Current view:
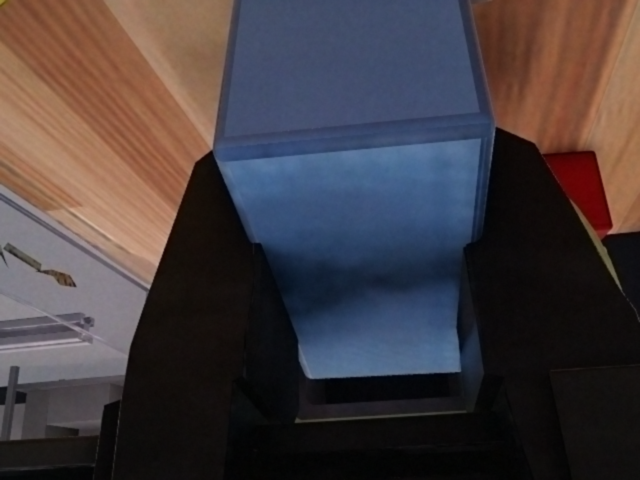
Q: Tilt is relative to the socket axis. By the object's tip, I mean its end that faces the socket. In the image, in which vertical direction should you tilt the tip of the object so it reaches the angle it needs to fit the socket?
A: Up
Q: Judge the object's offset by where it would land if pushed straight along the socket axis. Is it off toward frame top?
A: Yes
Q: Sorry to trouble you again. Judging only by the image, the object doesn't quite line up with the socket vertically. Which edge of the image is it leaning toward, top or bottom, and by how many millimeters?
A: Top, 1 mm
